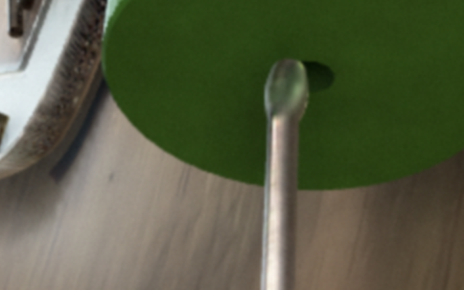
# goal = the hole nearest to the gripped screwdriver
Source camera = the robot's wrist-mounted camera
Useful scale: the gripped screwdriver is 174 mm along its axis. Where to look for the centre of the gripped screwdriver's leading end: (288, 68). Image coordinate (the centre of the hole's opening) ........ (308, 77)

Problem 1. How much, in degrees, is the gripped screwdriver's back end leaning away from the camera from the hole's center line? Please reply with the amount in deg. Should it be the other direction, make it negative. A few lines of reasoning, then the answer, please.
If it were straight, the gripped screwdriver would be seen about 52° from end-on
It's seen about 49° from end-on
Its back end leans 52 - 49 = 3° towards the camera, so its leading end points away from the camera
Final answer: -3
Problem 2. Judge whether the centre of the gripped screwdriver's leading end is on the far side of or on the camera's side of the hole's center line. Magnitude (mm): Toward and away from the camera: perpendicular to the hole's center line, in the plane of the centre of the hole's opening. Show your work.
Leading end at (288, 68), hole at (308, 77)
Gap along the axis ≈ 1.0 mm
Pushed straight in, it lands at (288, 60)
Its miss has a component of 15.7 px towards the camera
Scale that way ≈ 6.34 px/mm
Offset = 15.7 / 6.34 = 2.5 mm
Final answer: camera's side, 2.5 mm
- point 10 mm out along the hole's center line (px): (306, 160)
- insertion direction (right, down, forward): [0.00, -0.79, 0.62]
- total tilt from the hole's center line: 3°
